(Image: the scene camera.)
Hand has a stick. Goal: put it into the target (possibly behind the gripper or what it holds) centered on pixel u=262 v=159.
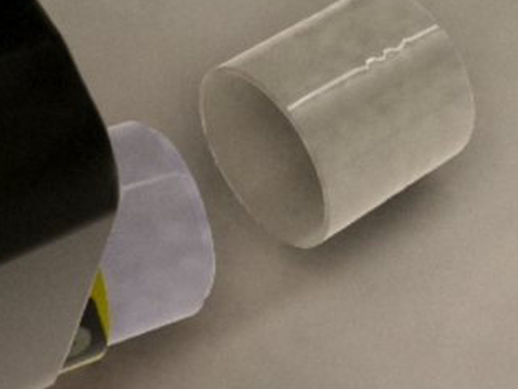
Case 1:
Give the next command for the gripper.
Swing the stick's tail end 12.1° down in the image, pivoting on its leading end. Move the stick 6 mm farther from the camera. Then slide it straight in.
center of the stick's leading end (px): x=173, y=214
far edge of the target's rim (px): x=228, y=179
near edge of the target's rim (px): x=300, y=136
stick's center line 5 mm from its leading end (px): x=139, y=225
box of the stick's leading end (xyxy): [133, 126, 217, 301]
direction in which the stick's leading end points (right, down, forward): [0.83, -0.30, 0.47]
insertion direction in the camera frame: [0.73, -0.48, 0.49]
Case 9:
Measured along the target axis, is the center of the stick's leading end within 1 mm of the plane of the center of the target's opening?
no
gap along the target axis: 18 mm
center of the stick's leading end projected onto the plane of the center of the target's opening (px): x=278, y=151
